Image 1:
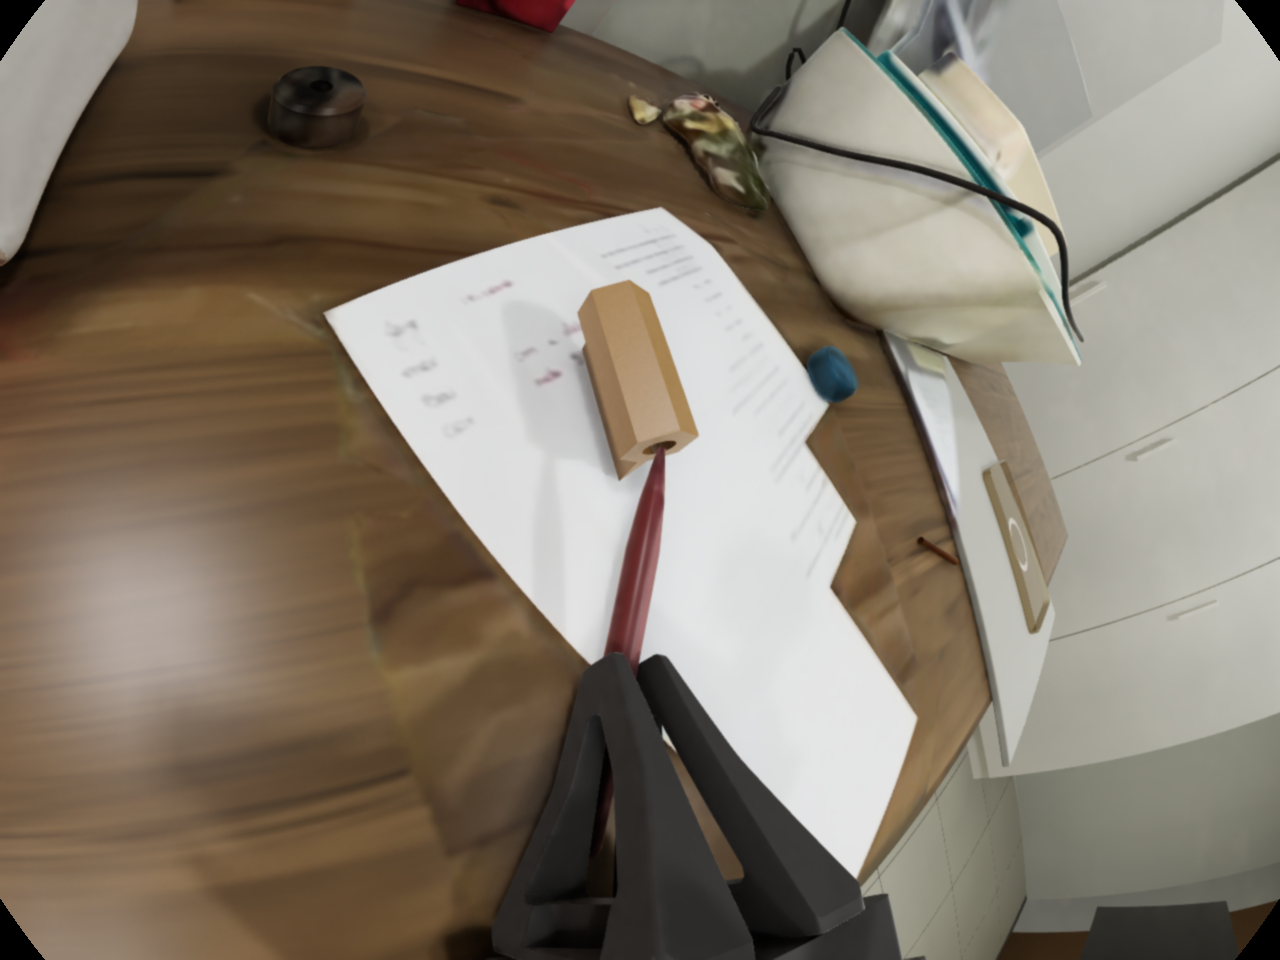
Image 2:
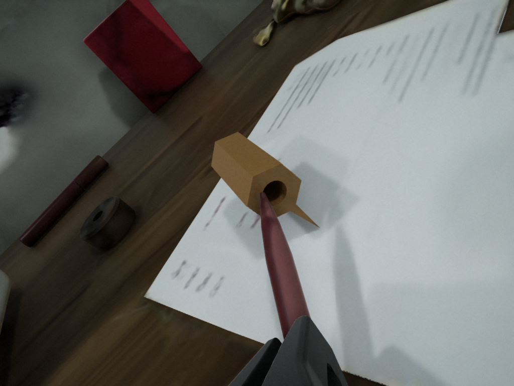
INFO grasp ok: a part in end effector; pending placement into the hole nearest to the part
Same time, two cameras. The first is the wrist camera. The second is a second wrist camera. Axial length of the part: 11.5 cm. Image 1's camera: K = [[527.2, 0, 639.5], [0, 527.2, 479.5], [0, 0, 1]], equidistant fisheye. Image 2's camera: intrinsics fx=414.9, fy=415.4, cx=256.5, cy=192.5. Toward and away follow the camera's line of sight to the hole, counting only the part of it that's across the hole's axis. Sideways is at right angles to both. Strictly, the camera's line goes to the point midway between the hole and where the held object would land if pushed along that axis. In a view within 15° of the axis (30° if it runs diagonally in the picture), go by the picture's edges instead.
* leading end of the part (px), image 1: (662, 446)
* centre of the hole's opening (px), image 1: (659, 447)
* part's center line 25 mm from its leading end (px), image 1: (645, 533)
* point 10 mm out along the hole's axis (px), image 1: (669, 479)
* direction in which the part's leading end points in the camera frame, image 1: [0.19, -0.94, 0.27]
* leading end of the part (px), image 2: (262, 192)
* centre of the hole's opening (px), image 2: (274, 193)
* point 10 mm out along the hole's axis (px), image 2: (285, 202)
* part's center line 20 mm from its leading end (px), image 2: (273, 234)
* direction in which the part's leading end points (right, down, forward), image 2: [-0.18, -0.73, 0.66]
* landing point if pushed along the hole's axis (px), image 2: (260, 191)
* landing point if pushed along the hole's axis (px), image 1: (660, 441)
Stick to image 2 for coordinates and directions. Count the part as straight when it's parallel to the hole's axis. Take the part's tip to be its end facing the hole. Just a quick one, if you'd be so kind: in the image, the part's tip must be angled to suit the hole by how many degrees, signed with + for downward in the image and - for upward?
+23°
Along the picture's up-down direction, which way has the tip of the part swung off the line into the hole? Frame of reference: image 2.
Upward
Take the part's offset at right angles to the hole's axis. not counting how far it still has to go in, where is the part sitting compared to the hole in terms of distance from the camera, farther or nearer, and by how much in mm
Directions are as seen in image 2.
nearer, 5.2 mm
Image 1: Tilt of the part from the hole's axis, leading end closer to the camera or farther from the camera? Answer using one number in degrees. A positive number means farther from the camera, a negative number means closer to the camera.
6
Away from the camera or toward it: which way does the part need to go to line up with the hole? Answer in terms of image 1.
away
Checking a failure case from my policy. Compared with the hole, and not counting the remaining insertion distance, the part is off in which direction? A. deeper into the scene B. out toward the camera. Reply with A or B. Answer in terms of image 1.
B
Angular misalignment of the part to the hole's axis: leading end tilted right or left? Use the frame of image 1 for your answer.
right
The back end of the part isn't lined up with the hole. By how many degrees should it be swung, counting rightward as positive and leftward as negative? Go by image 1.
+26°
